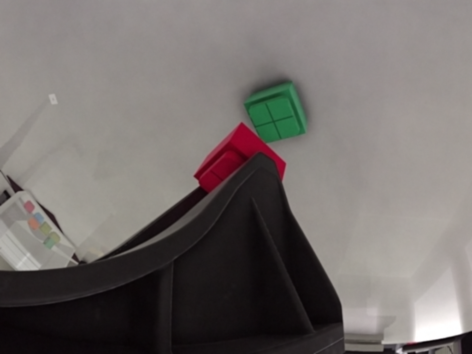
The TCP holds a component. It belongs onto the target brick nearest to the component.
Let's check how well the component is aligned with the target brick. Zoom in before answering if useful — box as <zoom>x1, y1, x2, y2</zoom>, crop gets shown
<zoom>190, 50, 350, 210</zoom>
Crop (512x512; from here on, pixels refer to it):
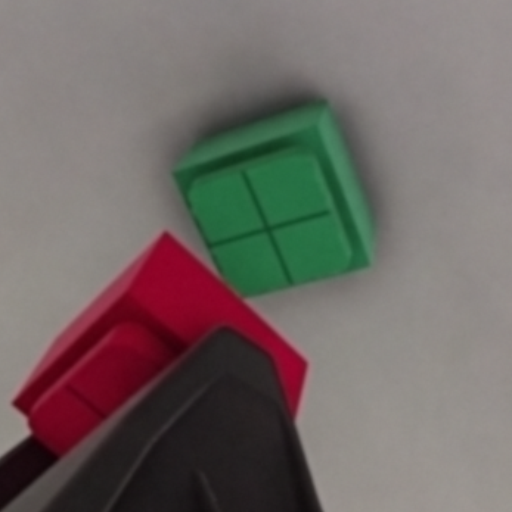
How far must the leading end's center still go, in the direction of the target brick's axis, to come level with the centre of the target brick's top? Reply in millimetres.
34 mm
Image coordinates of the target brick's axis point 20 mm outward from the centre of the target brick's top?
(248, 277)
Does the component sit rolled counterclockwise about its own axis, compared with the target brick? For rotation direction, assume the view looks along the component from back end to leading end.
Yes
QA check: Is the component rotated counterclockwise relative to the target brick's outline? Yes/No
Yes
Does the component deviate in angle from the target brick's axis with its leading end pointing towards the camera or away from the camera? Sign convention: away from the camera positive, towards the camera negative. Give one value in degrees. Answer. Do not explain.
0
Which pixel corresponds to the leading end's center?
(176, 349)
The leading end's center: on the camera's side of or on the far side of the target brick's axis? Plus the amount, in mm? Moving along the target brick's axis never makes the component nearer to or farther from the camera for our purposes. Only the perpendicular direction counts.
10 mm to the far side
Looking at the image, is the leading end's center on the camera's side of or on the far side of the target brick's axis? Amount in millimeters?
10 mm to the far side
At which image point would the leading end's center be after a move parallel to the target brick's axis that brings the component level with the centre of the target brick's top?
(221, 258)
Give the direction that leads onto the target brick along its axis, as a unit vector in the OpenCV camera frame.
[0.30, -0.61, 0.73]
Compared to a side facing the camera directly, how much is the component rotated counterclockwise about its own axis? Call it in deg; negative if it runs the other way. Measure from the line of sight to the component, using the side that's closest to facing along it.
-20
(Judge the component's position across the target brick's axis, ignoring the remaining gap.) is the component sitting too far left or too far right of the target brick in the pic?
too far left
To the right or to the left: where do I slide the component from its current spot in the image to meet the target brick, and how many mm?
To the right, 6 mm
